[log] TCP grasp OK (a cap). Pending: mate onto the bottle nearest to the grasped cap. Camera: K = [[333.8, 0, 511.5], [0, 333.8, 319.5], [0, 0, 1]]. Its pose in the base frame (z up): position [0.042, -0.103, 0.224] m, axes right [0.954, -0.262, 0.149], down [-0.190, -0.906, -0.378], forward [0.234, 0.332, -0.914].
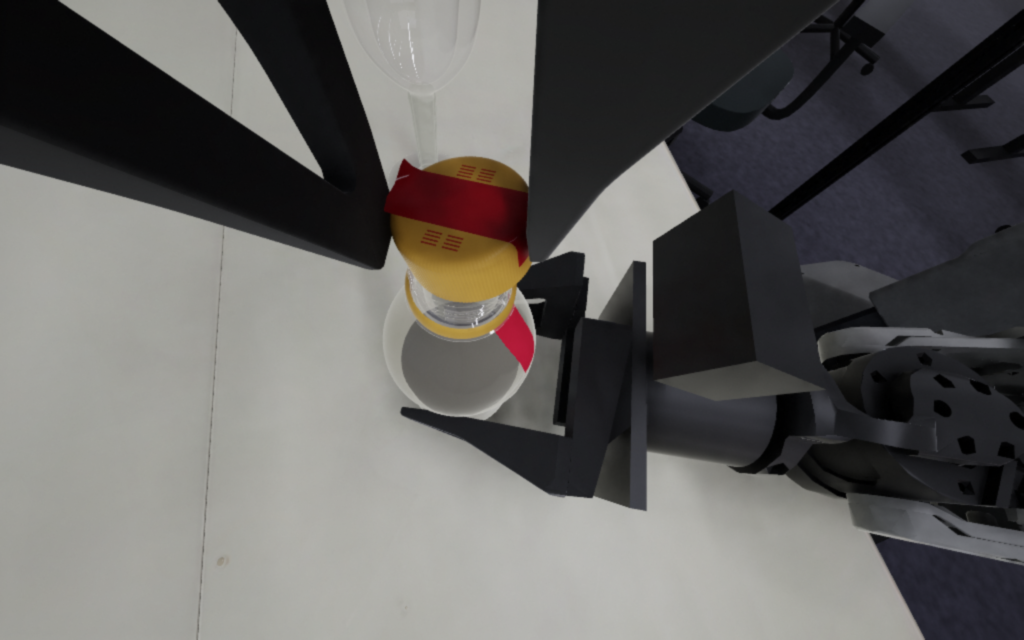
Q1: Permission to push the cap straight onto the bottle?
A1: No. Tilt the cap's top 13° right, pivoting on its bottom. Move the cap 2.2 mm left. Then slide it straight on.
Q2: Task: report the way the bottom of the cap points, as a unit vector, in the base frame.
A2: [0.21, -0.08, -0.98]
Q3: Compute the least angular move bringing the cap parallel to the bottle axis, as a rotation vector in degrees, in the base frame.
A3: [5, 12, 0]
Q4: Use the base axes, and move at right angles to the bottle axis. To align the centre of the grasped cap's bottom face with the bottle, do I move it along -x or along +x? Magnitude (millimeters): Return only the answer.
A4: 2.1 mm -x
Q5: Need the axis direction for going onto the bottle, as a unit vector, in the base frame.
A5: [0.00, 0.00, -1.00]
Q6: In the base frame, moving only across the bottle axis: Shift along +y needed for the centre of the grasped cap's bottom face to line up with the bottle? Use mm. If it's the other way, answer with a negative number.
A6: 0.4
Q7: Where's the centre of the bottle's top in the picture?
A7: (462, 258)
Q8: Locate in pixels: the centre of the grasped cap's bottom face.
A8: (471, 245)
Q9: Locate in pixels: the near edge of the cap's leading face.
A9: (469, 302)
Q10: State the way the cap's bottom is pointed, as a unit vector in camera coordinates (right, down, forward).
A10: [0.07, 0.40, 0.91]
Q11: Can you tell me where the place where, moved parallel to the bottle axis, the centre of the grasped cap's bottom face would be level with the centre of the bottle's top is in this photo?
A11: (471, 258)
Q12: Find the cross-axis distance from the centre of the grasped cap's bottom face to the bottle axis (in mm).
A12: 2.2
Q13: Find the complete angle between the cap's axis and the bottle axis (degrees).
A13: 13
